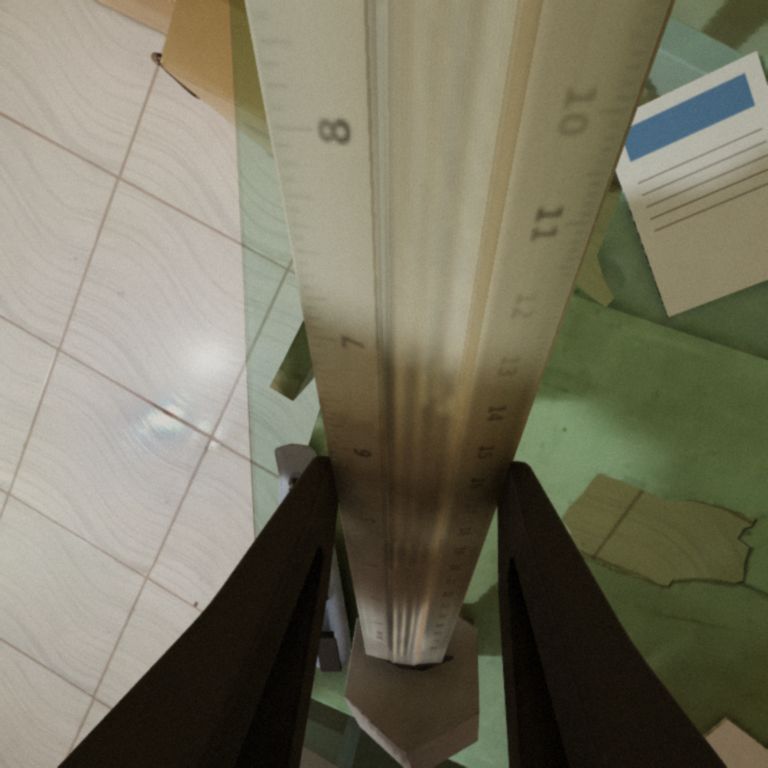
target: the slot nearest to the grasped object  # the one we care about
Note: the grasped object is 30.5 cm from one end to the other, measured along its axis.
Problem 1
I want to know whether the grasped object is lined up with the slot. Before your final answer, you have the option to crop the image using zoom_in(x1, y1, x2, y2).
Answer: zoom_in(260, 470, 530, 740)
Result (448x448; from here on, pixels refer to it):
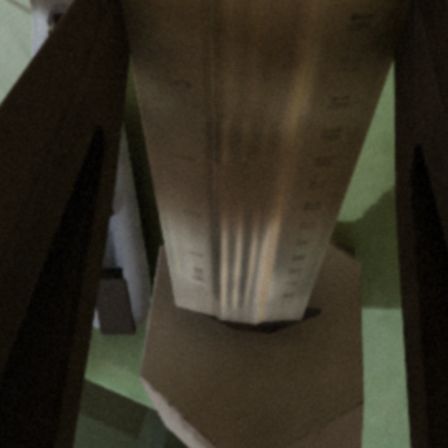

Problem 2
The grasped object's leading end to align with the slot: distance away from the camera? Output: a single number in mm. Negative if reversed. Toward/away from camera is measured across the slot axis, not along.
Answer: 4

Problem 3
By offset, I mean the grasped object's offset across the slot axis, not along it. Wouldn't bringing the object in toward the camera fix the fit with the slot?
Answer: No

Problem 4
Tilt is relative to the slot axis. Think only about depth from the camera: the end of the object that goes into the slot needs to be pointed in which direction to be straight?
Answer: Toward the camera

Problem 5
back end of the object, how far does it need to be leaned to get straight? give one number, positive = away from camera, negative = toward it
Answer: +8°
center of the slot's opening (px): [253, 317]
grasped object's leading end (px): [238, 315]
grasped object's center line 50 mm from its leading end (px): [242, 259]
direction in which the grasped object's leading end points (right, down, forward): [0.02, 0.67, 0.74]
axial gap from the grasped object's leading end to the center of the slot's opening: 16 mm
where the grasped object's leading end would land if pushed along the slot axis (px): [243, 337]
